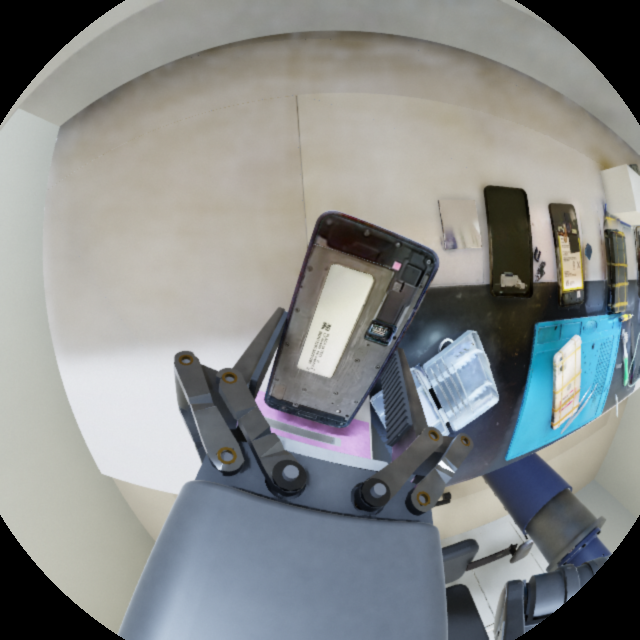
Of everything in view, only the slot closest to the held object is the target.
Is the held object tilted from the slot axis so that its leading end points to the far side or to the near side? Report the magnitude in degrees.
Far side, 1 deg

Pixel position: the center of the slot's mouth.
(296, 430)

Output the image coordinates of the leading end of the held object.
(305, 415)

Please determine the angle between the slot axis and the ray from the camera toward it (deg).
38 deg

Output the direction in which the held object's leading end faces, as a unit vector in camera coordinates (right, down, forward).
[-0.31, 0.83, 0.47]

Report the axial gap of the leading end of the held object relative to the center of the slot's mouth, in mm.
25.4 mm

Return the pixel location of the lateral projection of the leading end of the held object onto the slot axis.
(304, 413)

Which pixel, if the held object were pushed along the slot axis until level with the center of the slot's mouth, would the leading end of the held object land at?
(297, 432)
